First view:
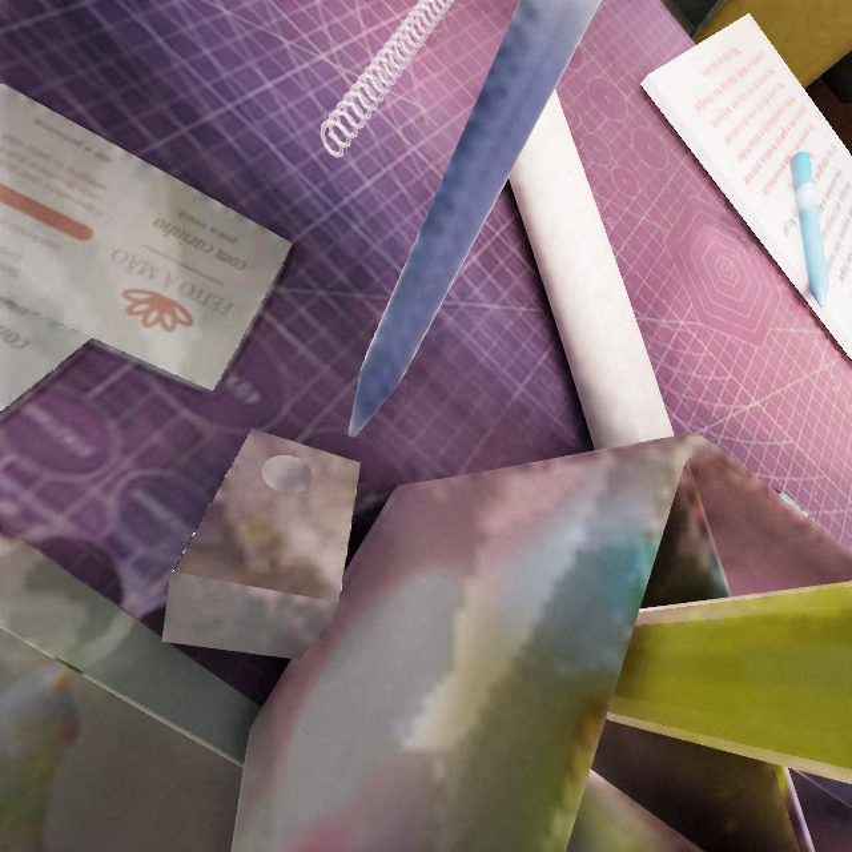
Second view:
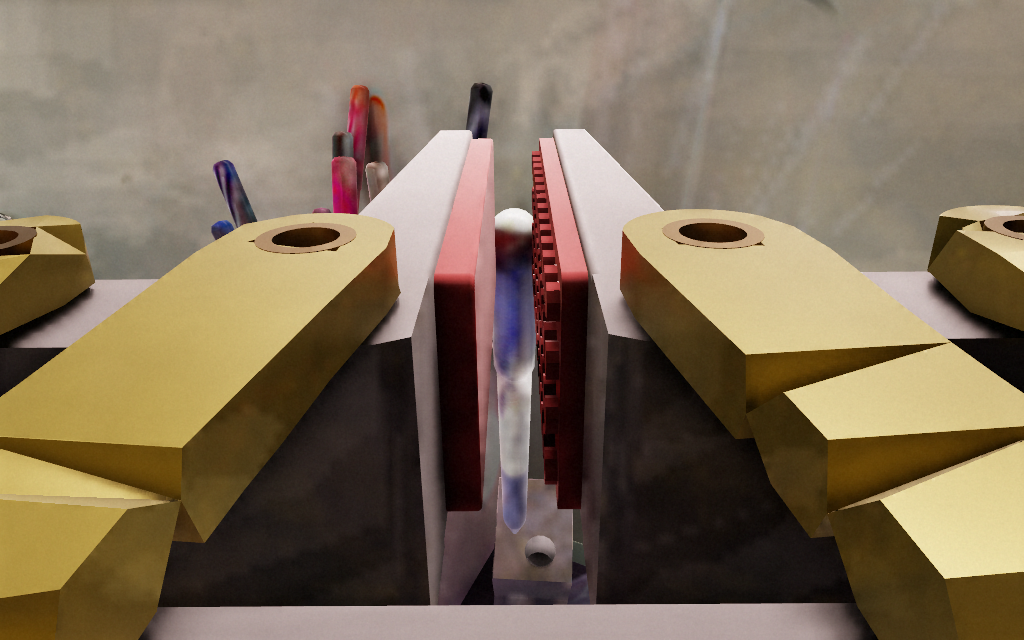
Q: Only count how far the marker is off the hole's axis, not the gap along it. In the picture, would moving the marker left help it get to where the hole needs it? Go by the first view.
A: Yes
